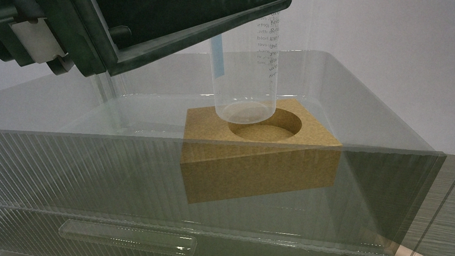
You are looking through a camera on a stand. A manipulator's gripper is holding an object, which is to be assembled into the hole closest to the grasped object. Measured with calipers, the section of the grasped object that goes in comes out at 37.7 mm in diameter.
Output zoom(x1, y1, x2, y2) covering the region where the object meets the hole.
zoom(190, 0, 360, 170)
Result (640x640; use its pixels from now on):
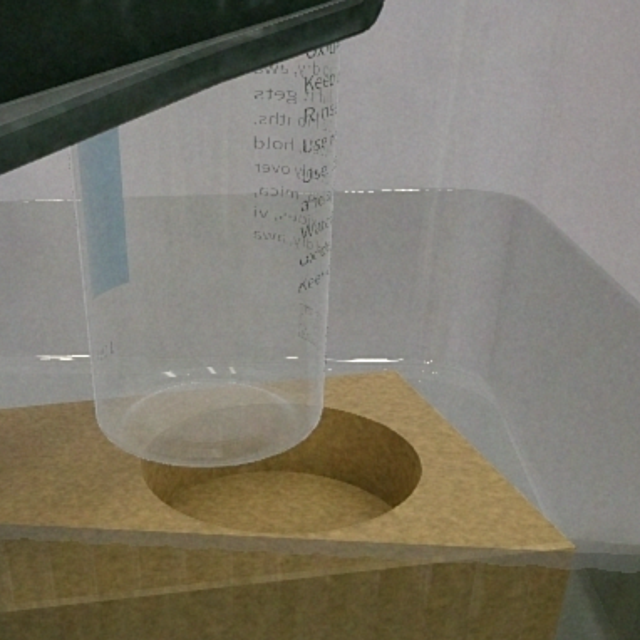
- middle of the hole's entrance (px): (277, 459)
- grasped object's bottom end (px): (208, 419)
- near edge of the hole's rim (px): (283, 534)
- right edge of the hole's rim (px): (419, 458)
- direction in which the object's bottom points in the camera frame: [0.06, 0.86, 0.50]
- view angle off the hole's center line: 62°
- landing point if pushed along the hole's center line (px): (208, 429)
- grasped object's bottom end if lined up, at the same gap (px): (277, 448)
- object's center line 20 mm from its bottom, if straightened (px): (205, 303)
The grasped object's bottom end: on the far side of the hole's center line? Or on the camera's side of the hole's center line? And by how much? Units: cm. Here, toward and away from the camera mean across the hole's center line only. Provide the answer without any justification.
1.09 cm to the far side
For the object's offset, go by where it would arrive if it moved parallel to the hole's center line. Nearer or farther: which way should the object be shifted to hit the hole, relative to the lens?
Nearer
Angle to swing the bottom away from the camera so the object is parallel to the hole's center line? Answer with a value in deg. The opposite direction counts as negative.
-1
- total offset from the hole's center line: 1.56 cm
